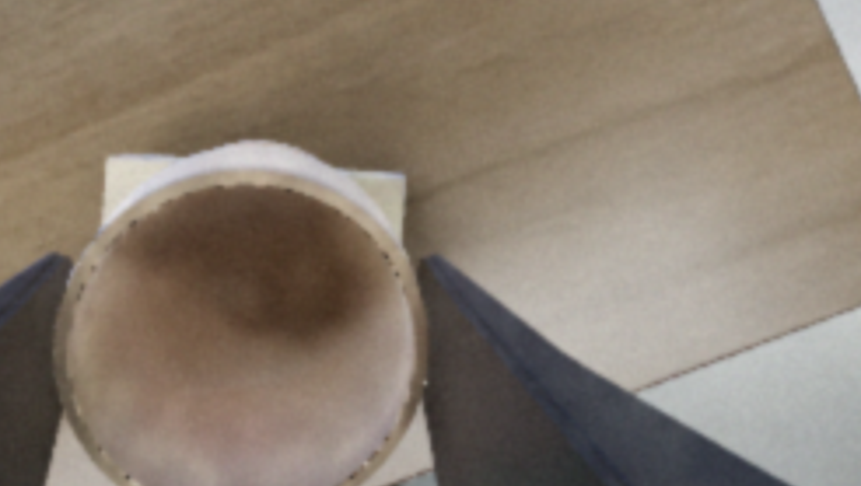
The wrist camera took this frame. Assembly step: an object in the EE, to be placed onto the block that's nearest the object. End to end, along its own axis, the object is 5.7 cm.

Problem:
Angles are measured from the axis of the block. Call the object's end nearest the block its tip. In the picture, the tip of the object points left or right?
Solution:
left
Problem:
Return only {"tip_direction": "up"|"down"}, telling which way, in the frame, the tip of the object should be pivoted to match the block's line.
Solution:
{"tip_direction": "down"}
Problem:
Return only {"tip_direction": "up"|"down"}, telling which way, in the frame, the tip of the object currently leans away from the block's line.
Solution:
{"tip_direction": "up"}
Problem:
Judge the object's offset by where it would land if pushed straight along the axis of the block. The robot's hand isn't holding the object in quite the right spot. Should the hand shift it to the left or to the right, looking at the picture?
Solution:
It should shift it to the left.
